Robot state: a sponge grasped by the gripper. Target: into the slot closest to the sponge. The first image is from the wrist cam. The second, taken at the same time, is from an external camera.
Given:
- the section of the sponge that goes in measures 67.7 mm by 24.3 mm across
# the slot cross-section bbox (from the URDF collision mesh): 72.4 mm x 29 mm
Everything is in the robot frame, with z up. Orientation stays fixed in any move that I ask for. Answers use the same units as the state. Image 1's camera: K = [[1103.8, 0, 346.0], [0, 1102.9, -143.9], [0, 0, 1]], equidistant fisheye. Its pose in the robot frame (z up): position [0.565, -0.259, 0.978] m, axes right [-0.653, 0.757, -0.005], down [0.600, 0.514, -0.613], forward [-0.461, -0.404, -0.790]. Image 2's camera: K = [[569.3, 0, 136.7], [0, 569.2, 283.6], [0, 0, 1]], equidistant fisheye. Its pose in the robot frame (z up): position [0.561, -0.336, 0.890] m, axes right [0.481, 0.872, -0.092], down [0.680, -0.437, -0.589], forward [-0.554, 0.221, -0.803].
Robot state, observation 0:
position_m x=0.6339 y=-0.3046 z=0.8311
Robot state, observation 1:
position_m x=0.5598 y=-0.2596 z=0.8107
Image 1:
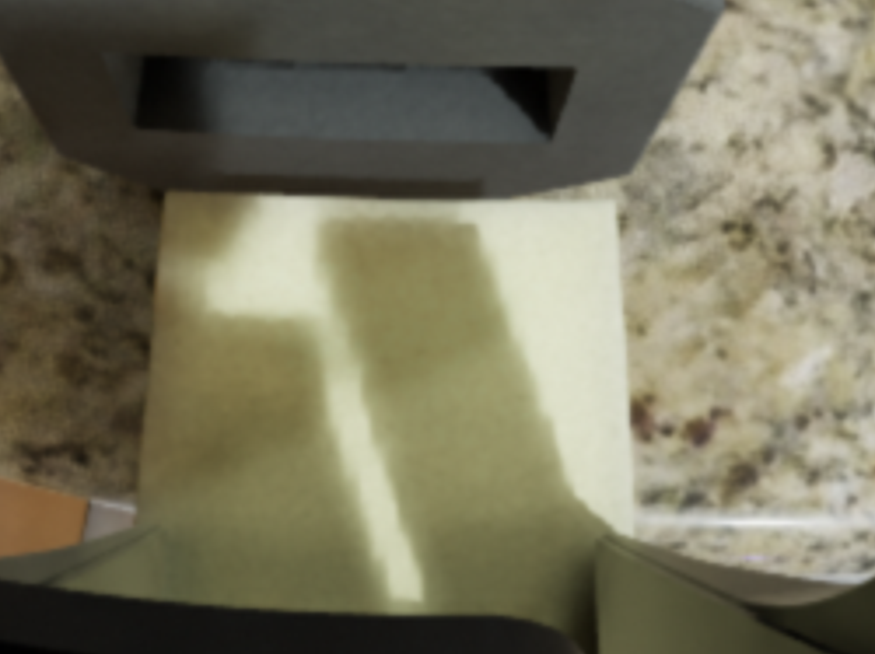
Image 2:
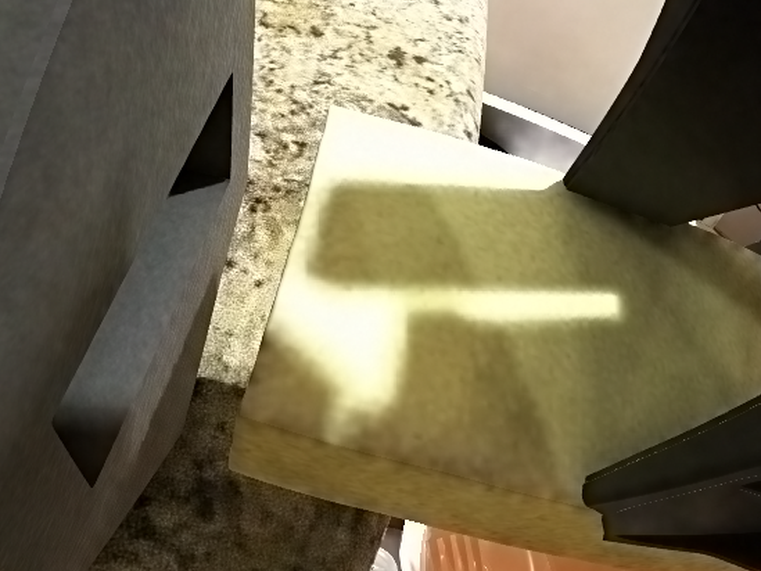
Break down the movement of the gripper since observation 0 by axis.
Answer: x=-0.0741 y=0.0450 z=-0.0204
